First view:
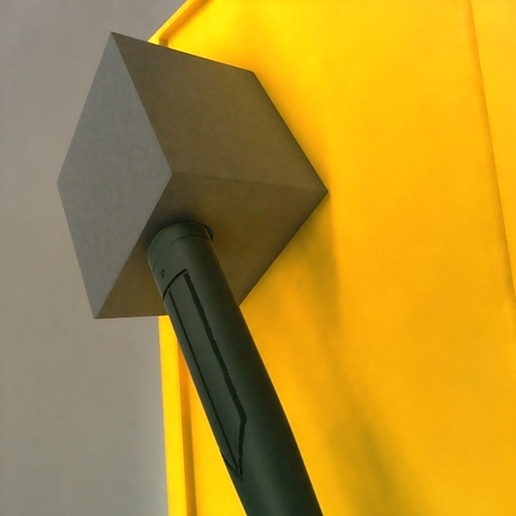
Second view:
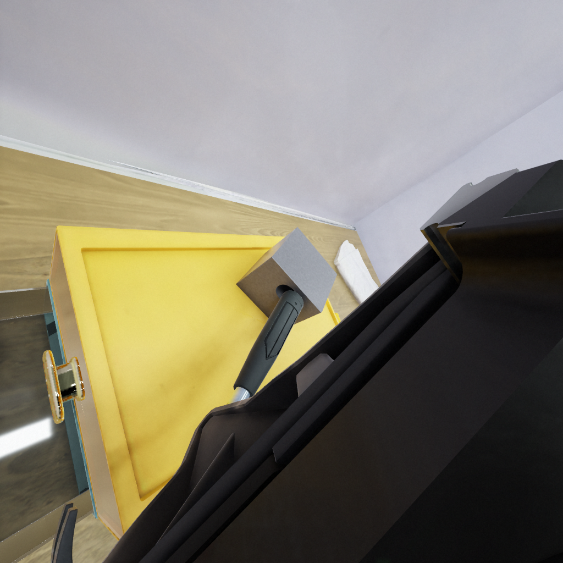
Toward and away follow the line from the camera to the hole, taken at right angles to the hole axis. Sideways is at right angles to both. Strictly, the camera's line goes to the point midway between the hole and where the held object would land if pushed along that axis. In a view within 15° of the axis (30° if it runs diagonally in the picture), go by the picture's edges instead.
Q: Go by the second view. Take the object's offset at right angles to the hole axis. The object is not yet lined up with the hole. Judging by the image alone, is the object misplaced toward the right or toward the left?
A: Toward the right

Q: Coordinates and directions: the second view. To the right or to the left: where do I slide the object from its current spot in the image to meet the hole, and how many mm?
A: To the left, 5.5 mm

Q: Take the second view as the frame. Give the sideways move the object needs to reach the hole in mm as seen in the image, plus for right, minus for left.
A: -5.5 mm
